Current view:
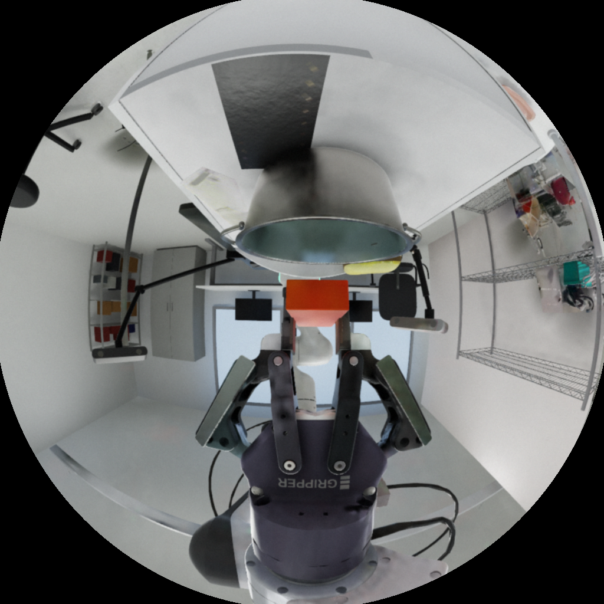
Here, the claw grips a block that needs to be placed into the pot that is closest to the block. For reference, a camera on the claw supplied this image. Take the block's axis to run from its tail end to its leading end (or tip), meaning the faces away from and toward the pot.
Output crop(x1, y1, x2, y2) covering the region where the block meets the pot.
crop(60, 110, 430, 480)
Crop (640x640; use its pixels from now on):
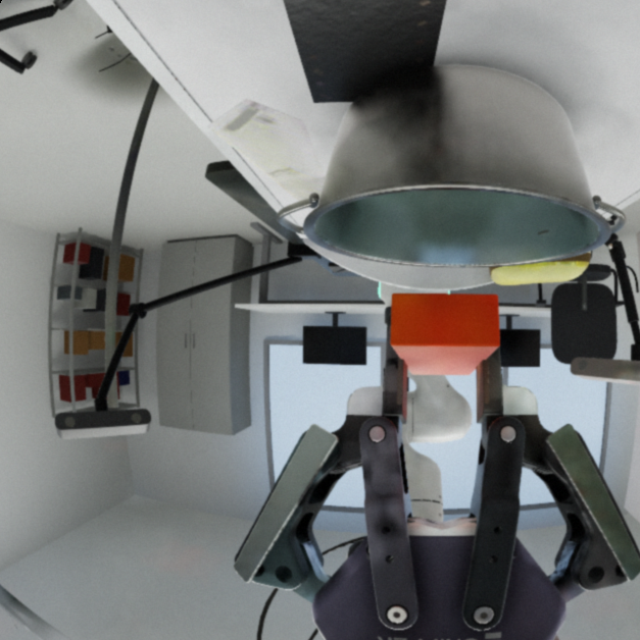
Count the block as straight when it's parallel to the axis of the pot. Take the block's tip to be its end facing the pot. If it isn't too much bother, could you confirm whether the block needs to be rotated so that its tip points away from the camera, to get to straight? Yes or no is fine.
No
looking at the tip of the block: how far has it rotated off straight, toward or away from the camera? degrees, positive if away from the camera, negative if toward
+11°
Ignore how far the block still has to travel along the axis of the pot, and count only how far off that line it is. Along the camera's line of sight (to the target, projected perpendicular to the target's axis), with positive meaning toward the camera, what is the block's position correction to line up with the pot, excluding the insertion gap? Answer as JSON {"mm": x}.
{"mm": -7.0}
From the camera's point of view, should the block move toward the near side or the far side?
Toward the far side.
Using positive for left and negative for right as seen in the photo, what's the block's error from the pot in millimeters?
+5.5 mm
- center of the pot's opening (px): (456, 240)
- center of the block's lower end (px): (442, 327)
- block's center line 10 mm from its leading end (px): (441, 353)
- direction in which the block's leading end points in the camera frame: [0.02, -0.98, 0.20]
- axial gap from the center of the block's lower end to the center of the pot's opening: 36.4 mm
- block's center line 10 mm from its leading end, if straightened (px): (441, 353)
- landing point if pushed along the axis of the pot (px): (442, 235)
